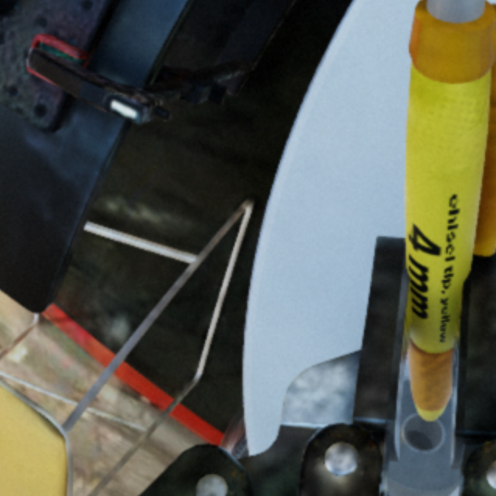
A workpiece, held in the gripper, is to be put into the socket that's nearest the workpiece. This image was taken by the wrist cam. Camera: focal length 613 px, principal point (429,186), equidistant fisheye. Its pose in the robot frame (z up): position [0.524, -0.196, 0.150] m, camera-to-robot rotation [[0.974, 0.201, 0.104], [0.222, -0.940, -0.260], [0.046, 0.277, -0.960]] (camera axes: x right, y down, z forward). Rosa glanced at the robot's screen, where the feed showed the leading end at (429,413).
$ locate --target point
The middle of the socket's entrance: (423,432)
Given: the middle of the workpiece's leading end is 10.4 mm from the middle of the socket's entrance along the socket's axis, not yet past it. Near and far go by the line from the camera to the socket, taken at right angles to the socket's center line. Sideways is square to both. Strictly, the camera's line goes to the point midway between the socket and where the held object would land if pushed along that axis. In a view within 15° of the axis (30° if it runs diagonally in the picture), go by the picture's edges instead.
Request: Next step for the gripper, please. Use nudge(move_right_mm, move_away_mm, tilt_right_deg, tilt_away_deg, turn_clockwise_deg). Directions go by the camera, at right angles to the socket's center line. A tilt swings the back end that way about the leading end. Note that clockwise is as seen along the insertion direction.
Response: nudge(1.1, -1.4, 9, 8, 0)
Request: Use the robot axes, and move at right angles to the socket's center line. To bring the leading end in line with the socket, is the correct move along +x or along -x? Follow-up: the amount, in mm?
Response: 0.4 mm +x
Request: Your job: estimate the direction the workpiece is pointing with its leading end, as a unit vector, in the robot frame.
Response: [0.19, -0.83, -0.53]
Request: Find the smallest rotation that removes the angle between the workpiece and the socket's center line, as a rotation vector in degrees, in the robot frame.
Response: [-4, 5, -10]
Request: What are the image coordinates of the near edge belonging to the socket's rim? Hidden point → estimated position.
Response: (414,448)
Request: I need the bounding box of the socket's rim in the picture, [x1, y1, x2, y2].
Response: [404, 415, 442, 450]
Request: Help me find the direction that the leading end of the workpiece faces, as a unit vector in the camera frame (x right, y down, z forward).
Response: [-0.02, 0.67, 0.74]
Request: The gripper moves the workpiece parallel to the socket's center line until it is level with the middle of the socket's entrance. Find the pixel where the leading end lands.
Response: (422,427)
